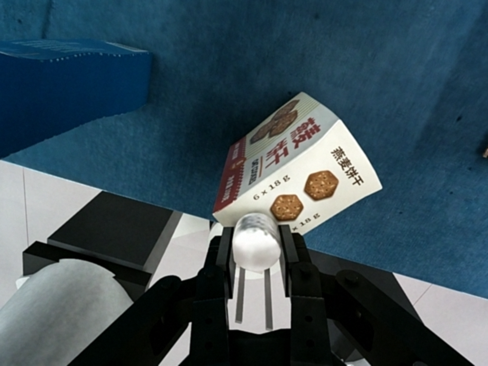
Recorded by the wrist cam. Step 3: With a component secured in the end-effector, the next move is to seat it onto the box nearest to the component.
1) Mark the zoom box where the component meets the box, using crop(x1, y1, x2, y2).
crop(200, 170, 390, 360)
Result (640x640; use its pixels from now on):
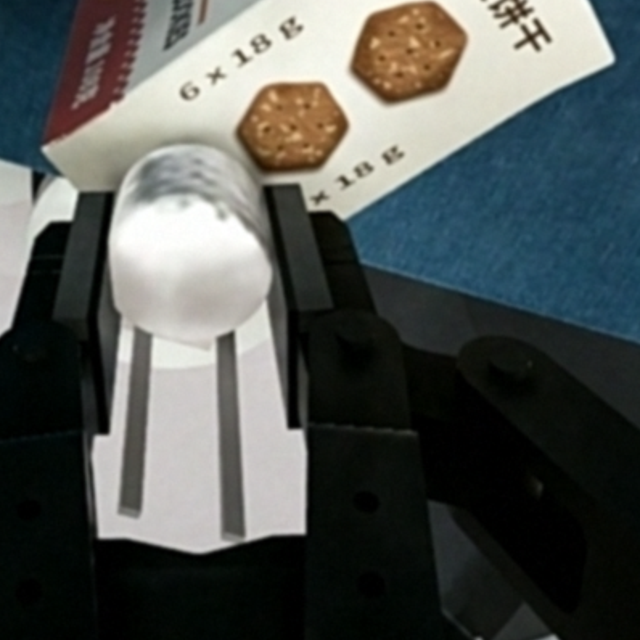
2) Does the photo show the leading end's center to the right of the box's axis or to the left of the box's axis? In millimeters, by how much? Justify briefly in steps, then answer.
Leading end at (188, 201), box at (262, 150)
Gap along the axis ≈ 6.8 mm
Pushed straight on, it lands at (189, 180)
Its miss has a component of 74.5 px left
Scale that way ≈ 5.33 px/mm
Offset = 74.5 / 5.33 = 14.0 mm
So: 14.0 mm left
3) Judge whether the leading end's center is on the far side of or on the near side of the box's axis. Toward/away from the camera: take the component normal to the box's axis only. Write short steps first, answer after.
Leading end at (188, 201), box at (262, 150)
Gap along the axis ≈ 6.8 mm
Pushed straight on, it lands at (189, 180)
Its miss has a component of 27.7 px to the far side
Scale that way ≈ 4.5 px/mm
Offset = 27.7 / 4.5 = 6.2 mm
So: Far side
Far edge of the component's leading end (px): (192, 257)
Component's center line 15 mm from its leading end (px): (186, 253)
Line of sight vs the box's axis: 32°
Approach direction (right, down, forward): [0.05, -0.43, 0.90]
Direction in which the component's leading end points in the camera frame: [0.06, -0.43, 0.90]
